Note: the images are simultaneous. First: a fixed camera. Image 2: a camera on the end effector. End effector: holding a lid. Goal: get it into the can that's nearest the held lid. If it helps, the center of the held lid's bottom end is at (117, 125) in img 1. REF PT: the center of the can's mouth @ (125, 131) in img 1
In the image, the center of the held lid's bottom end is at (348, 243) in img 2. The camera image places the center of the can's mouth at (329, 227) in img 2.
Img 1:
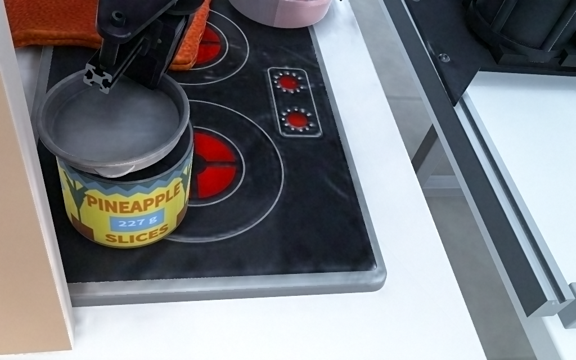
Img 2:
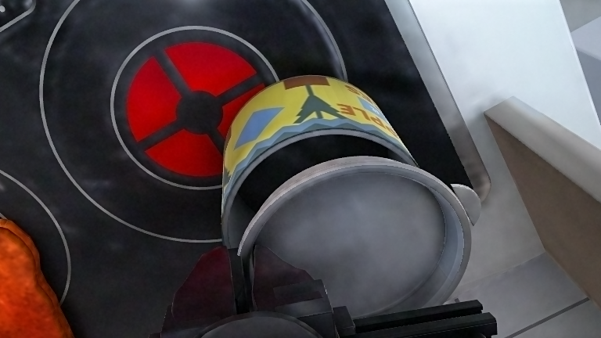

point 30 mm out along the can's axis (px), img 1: (124, 82)
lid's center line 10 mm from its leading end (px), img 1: (114, 109)
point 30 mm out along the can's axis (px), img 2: (347, 290)
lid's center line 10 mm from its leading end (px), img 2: (356, 267)
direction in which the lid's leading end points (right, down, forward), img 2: [-0.14, -0.52, 0.84]
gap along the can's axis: 7 mm
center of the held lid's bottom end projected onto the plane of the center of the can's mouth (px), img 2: (344, 230)
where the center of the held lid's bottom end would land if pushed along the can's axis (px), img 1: (118, 136)
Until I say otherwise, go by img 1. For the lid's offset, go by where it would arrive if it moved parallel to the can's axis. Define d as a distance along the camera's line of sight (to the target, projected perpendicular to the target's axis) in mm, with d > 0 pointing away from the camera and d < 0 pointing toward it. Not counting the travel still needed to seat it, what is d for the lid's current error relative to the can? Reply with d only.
-3
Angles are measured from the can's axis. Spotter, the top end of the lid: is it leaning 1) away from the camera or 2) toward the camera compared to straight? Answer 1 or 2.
1
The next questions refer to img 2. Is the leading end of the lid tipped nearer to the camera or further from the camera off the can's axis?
nearer
